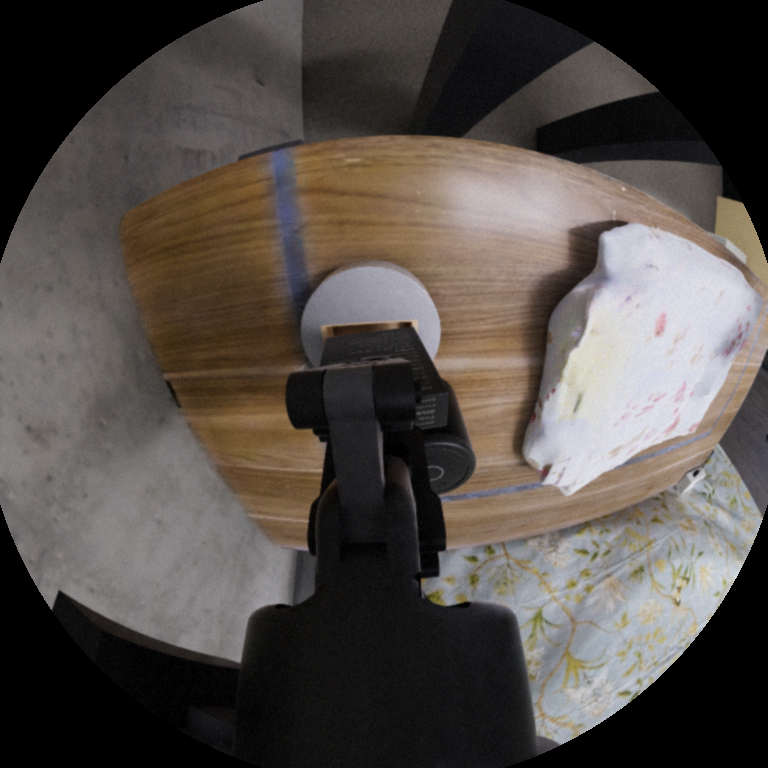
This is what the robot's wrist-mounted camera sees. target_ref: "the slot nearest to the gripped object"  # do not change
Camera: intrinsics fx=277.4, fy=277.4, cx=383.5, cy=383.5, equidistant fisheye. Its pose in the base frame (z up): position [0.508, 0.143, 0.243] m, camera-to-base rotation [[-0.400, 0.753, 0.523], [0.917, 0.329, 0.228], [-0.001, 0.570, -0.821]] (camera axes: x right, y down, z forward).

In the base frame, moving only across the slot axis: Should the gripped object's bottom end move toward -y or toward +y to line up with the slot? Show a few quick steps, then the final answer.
Move to the right ≈ -1.7 mm, along [-0.29, 0.96, 0.00]
Move further from the camera ≈ 0.3 mm, along [0.96, 0.29, 0.00]
y: -1.7 × 0.96 + 0.3 × 0.29 = -1.5 mm
Answer: -y
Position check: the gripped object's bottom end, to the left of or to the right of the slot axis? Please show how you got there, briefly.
Leading end at (371, 344), slot at (369, 337)
Gap along the axis ≈ 14.4 mm
Pushed straight in, it lands at (371, 336)
Its miss has a component of 2.0 px to the right
Scale that way ≈ 1.2 px/mm
Offset = 2.0 / 1.2 = 1.7 mm
Answer: Right
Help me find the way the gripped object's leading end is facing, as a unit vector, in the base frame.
[0.08, -0.07, -0.99]
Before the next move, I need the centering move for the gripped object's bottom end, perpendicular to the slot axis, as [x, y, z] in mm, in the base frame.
[0.8, -1.5, 0.0]
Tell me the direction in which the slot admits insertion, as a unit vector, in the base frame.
[0.00, 0.00, -1.00]
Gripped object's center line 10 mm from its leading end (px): (371, 350)
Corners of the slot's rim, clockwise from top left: (326, 326), (412, 321), (412, 347), (330, 352)
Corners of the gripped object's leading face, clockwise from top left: (325, 337), (413, 326), (415, 351), (330, 362)
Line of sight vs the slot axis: 25°
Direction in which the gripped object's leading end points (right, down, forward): [-0.10, -0.54, 0.84]
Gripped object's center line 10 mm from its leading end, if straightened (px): (370, 350)
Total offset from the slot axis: 1.7 mm
